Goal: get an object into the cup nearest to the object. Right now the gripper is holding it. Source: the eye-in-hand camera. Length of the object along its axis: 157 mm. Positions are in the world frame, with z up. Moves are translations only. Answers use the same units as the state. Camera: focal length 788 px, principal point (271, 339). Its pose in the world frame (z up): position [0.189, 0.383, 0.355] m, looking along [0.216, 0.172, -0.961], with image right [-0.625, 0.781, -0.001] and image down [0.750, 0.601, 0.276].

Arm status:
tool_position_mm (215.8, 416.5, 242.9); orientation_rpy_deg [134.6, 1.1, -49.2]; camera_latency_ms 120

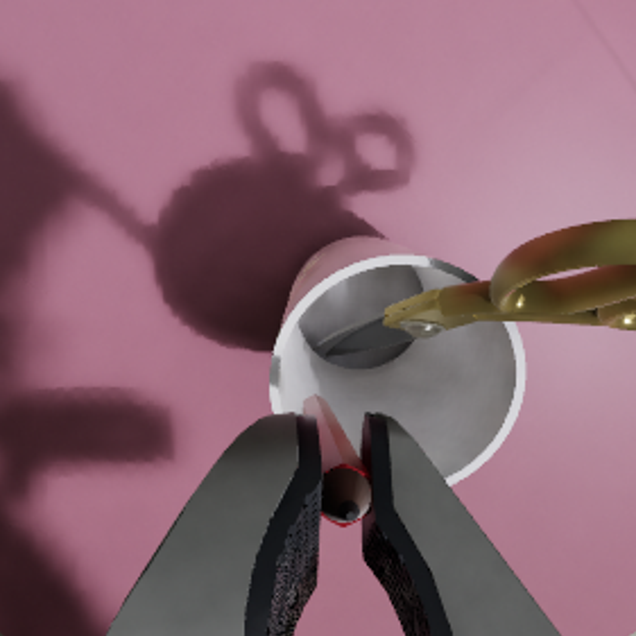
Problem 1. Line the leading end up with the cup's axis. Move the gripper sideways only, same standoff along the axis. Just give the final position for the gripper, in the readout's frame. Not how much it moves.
(194.4, 434.0, 242.9)
